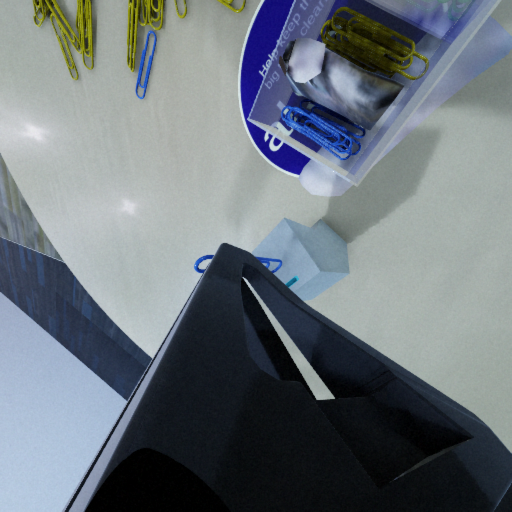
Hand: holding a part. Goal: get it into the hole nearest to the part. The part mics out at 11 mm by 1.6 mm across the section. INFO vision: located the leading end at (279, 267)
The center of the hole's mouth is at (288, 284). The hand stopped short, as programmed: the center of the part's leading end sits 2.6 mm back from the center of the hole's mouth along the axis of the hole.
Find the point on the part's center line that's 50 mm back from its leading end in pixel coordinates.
(197, 262)

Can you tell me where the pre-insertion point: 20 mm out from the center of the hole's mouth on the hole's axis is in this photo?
(264, 285)

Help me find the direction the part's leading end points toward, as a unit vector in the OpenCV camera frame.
[0.68, 0.08, 0.73]

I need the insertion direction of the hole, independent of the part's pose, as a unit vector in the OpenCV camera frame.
[0.68, 0.09, 0.72]

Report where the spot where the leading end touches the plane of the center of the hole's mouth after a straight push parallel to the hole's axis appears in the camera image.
(282, 267)

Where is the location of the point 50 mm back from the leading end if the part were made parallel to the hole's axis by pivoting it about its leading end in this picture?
(197, 260)

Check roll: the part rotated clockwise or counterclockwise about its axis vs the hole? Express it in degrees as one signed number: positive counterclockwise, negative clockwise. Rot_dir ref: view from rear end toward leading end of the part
7.4

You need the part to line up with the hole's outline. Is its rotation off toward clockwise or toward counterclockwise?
It's off toward counterclockwise.

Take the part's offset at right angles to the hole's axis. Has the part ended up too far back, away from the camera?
Yes

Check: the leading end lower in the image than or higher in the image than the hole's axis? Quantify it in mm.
higher, 9.1 mm

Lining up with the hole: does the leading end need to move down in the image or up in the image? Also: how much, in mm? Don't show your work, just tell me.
down, 9.1 mm
